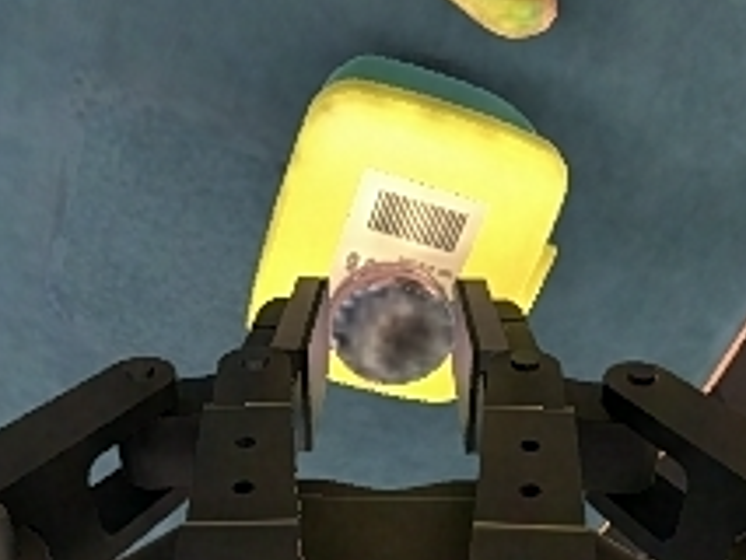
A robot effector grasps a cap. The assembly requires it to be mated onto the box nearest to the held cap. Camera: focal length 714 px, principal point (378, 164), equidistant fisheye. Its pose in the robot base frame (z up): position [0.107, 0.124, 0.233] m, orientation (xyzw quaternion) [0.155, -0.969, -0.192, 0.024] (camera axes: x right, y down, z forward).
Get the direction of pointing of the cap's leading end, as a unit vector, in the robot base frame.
[-0.04, 0.07, -1.00]
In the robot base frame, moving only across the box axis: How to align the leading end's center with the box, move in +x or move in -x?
-x
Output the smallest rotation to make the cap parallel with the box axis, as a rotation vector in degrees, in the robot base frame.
[-4, -2, 0]
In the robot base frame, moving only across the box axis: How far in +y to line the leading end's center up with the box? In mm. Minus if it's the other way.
5.2
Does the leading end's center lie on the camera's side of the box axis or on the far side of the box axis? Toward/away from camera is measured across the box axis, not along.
Camera's side
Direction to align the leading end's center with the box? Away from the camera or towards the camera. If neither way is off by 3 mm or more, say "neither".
Away
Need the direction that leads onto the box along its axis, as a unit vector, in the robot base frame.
[0.00, 0.00, -1.00]
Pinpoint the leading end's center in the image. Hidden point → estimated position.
(390, 316)
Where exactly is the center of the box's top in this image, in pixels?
(399, 274)
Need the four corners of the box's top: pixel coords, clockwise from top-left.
(331, 116), (555, 186), (453, 398), (260, 347)
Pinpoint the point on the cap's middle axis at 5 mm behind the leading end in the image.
(390, 328)
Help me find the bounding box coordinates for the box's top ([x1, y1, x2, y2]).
[260, 116, 555, 398]
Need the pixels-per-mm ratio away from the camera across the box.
3.2
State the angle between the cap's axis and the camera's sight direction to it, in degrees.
30
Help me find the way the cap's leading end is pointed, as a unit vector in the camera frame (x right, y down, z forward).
[0.03, -0.30, 0.95]
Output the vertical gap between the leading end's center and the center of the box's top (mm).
29.1
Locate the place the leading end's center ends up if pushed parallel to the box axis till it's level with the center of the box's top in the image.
(390, 253)
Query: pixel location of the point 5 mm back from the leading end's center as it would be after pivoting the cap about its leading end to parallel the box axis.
(390, 329)
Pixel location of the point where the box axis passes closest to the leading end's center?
(401, 338)
